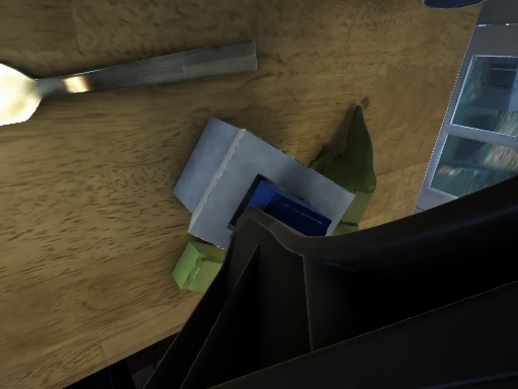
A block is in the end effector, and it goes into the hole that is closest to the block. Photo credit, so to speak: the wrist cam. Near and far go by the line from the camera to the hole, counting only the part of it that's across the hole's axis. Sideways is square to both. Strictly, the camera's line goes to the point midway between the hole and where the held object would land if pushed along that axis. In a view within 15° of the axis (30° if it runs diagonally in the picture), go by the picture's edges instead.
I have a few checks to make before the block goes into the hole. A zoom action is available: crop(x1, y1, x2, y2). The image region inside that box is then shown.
crop(170, 140, 310, 280)
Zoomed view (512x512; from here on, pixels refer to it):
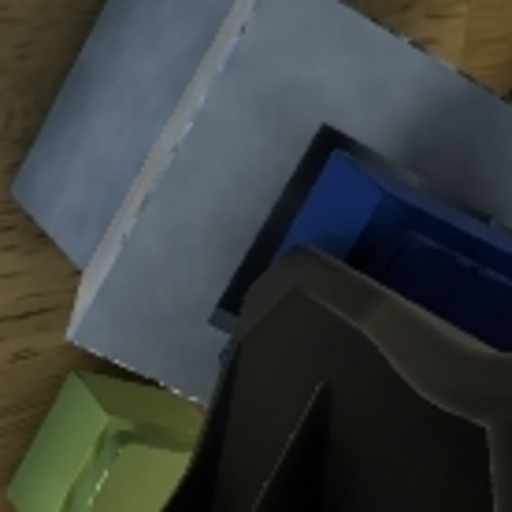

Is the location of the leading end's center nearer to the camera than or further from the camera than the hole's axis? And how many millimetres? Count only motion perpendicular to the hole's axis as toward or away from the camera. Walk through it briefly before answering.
Leading end at (375, 300), hole at (363, 276)
Gap along the axis ≈ 8.8 mm
Pushed straight in, it lands at (363, 280)
Its miss has a component of 3.7 px further from the camera
Scale that way ≈ 6.6 px/mm
Offset = 3.7 / 6.6 = 0.6 mm
=> 0.6 mm further

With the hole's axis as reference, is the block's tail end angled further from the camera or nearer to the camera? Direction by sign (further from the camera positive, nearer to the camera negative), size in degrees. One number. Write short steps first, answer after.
If it were straight, the block would be seen about 21° from end-on
It's seen about 30° from end-on
Its tail end leans 30 - 21 = 9° further from the camera, so its leading end points nearer to the camera
=> 9

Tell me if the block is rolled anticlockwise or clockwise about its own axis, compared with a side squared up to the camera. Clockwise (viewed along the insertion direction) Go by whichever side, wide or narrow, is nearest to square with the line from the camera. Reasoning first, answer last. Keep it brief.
Across its leading end, its midline runs from (318, 399) to (434, 197)
Square to the camera, that would run from (284, 376) to (466, 224)
So it's rolled about 23° anticlockwise
=> Anticlockwise
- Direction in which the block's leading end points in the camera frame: [-0.27, -0.30, 0.92]
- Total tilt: 9°
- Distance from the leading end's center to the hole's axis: 0.6 mm
